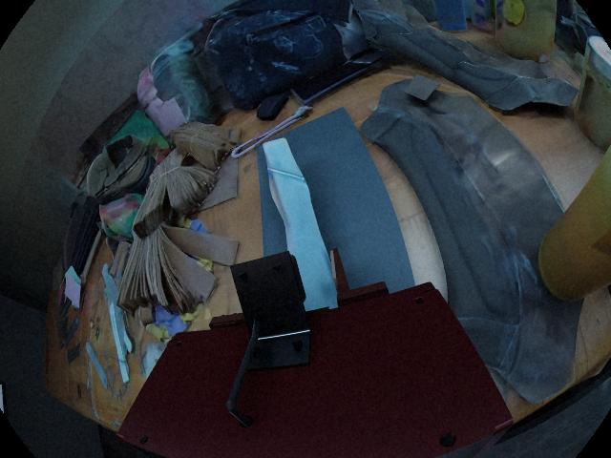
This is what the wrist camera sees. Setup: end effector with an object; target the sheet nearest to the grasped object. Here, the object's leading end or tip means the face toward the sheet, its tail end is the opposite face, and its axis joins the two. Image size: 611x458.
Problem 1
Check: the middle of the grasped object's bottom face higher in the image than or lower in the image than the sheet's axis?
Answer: lower
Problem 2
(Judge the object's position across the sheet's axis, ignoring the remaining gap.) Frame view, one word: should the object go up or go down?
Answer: up
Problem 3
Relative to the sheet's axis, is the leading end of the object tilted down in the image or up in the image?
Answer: up
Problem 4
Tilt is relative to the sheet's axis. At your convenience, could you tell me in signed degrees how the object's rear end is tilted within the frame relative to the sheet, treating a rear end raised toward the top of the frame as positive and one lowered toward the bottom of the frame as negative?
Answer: -10°
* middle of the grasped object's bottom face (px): (305, 253)
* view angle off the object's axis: 19°
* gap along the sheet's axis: 25.2 mm
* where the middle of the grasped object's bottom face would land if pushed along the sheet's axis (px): (316, 262)
